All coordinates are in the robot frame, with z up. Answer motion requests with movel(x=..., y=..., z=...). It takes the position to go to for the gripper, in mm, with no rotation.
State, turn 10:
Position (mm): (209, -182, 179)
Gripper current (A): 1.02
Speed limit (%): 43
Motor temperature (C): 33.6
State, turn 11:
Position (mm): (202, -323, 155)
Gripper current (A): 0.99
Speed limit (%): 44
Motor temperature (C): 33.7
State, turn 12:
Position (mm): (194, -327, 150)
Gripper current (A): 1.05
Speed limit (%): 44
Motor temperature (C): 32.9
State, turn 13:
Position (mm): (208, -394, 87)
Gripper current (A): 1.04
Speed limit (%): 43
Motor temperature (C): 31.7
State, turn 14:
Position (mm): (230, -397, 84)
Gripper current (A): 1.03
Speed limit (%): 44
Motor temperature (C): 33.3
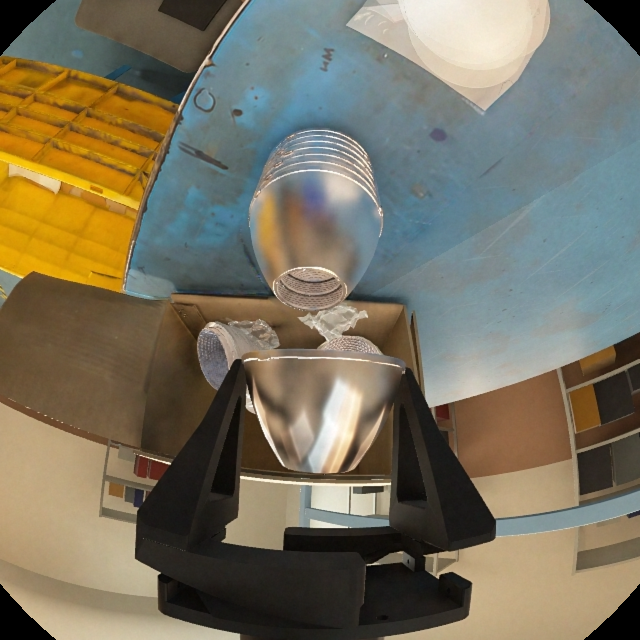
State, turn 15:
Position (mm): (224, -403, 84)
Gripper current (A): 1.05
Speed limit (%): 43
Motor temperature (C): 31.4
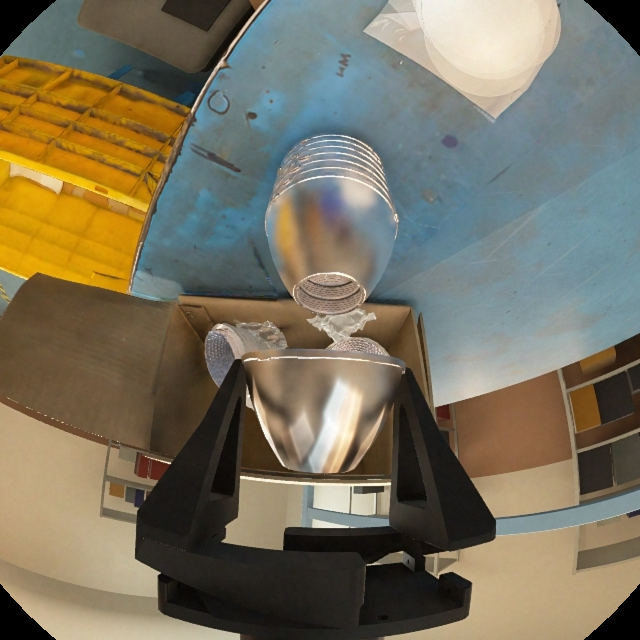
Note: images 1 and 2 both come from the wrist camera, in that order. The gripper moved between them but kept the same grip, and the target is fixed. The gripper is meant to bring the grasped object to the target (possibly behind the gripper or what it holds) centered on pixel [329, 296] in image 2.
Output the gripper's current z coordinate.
84
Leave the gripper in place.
movel(x=224, y=-403, z=84)
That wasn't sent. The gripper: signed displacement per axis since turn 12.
(30, -76, -66)
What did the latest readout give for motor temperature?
31.4 C
